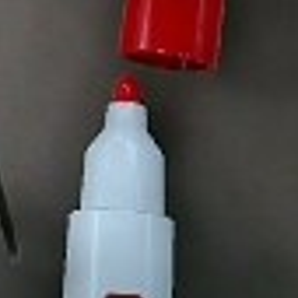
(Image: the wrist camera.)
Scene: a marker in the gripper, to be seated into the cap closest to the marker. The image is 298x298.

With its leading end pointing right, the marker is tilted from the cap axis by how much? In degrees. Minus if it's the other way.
-5

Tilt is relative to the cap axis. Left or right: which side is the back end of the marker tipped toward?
Right

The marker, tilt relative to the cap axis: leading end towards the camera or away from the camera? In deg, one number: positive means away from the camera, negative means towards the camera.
11

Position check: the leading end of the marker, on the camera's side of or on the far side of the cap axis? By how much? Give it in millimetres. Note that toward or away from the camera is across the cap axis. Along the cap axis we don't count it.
Hard to tell from this view: somewhere between 0.0 mm and 15.0 mm to the far side. A closer look or another angle would help.

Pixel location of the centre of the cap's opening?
(166, 62)

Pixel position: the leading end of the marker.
(128, 74)

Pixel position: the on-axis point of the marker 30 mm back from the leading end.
(119, 256)

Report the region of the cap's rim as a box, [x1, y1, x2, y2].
[126, 53, 207, 70]

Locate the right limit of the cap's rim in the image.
(207, 68)

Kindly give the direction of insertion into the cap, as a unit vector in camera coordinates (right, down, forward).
[0.15, -0.96, 0.23]

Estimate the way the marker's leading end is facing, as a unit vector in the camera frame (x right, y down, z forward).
[0.07, -0.91, 0.42]

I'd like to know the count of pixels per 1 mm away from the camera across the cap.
1.0

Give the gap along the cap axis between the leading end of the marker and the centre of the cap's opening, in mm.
2.5 mm

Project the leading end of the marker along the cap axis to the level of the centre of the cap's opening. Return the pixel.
(130, 60)
